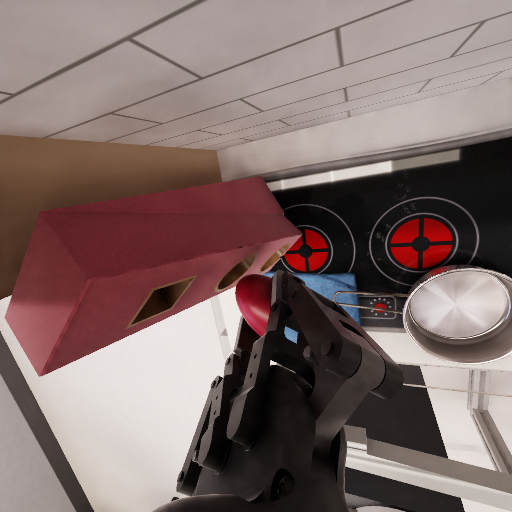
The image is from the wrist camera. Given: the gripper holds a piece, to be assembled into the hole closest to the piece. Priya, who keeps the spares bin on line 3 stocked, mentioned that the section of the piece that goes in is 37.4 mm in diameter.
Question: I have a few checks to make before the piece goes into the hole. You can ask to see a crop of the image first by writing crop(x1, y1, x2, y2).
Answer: crop(180, 200, 300, 320)
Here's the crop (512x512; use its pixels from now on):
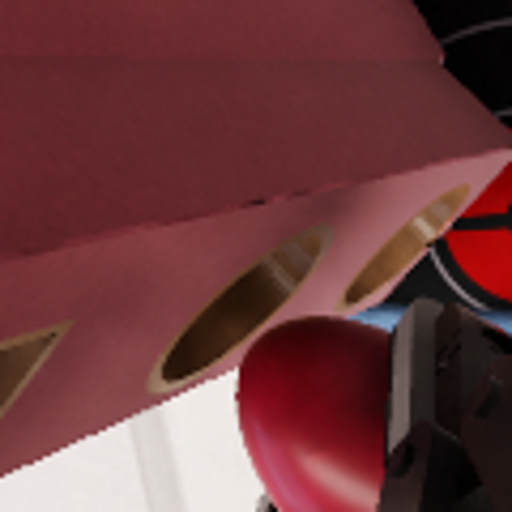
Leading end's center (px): (254, 341)
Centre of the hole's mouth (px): (243, 310)
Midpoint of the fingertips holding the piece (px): (384, 444)
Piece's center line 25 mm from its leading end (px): (364, 440)
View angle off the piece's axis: 86°
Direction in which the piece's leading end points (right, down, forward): [-0.75, -0.66, 0.08]
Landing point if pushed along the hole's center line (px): (222, 306)
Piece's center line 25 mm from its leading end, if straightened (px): (353, 452)
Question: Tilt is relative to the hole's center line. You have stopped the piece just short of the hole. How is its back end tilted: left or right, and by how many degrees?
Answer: Right, 6°
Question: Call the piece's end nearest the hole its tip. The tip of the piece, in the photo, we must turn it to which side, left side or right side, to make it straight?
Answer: right
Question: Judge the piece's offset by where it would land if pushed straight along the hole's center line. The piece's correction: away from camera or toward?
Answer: Away from the camera.
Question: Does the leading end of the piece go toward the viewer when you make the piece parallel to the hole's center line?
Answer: No
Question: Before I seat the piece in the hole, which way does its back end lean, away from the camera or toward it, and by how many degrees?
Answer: Away from the camera, by 8 degrees.
